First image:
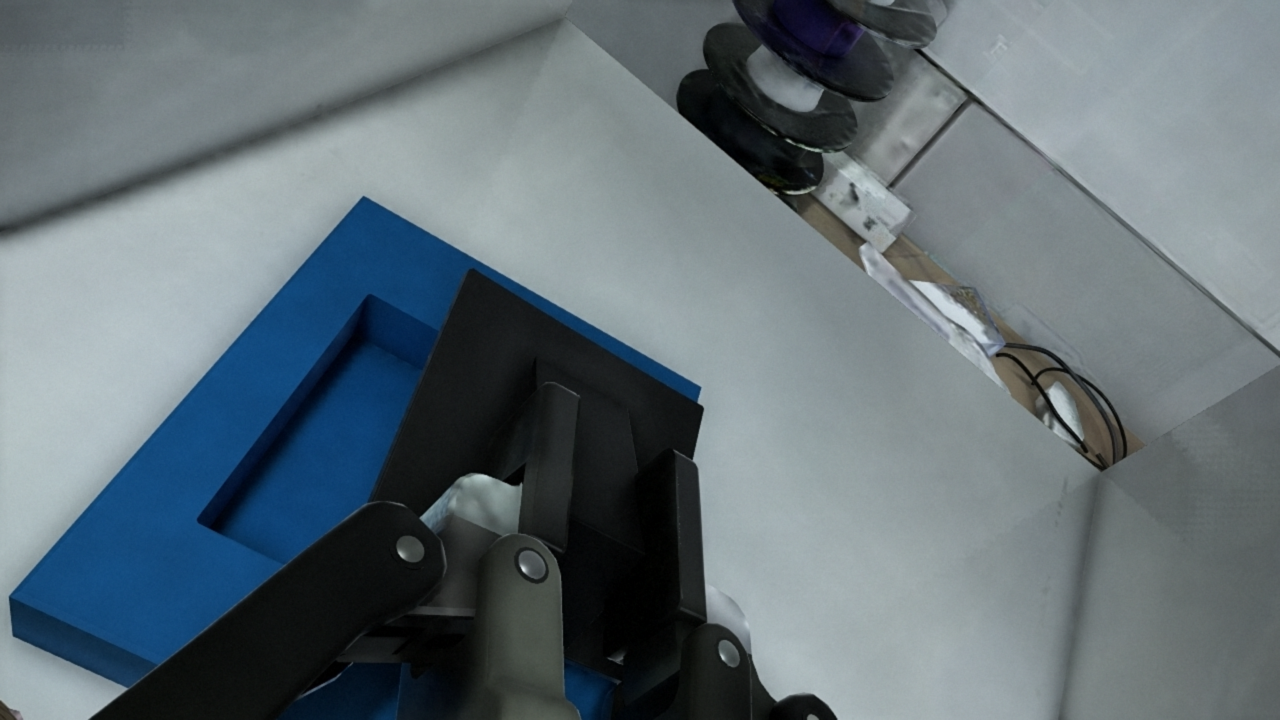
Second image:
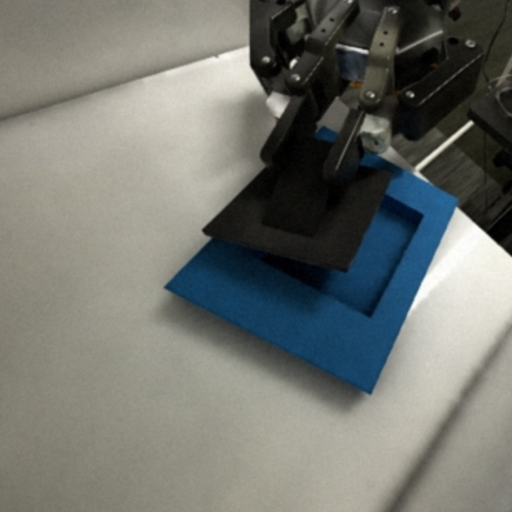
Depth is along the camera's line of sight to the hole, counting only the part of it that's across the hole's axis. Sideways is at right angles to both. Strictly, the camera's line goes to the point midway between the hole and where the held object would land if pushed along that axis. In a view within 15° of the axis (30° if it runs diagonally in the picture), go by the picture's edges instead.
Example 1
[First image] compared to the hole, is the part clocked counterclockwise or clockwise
counterclockwise
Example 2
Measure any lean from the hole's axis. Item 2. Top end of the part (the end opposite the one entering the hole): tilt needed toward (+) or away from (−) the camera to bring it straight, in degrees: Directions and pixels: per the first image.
-8°
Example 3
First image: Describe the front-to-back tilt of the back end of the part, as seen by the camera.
Leaning toward the camera
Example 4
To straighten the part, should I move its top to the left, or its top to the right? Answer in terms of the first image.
Top to the left
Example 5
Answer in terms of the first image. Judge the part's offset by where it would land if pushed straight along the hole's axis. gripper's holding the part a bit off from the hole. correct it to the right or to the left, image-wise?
to the left
